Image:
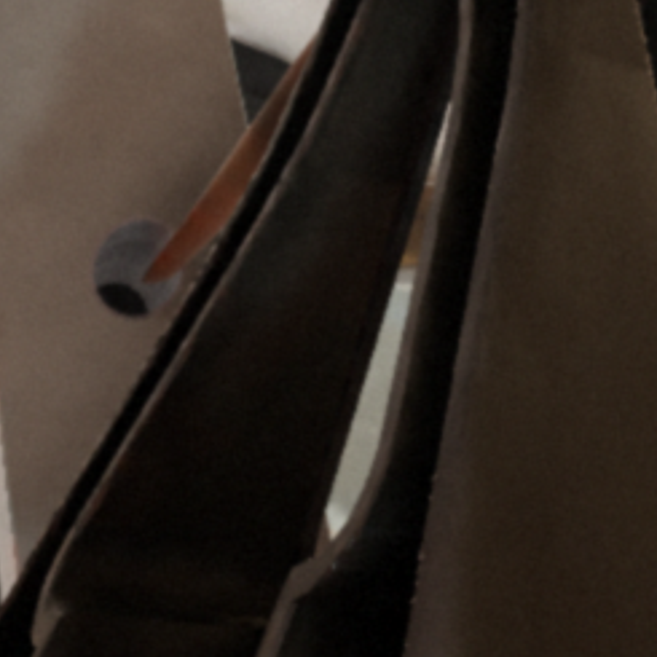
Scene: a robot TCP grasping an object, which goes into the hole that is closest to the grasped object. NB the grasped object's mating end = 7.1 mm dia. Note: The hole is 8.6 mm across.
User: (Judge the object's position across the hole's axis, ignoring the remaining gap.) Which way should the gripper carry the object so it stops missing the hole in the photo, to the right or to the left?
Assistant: It should carry it to the left.
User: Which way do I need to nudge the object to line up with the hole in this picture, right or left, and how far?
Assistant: Left, 1.6 mm
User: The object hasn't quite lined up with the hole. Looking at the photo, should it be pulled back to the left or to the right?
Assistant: It should be pulled back to the left.
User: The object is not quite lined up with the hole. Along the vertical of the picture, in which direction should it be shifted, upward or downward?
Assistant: Upward
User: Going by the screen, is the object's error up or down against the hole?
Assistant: The error is down on the screen.
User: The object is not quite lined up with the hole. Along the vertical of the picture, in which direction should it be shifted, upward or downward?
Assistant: Upward
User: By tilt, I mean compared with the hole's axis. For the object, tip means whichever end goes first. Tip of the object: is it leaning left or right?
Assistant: Left.
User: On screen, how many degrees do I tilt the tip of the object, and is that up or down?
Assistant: 18.9°, up
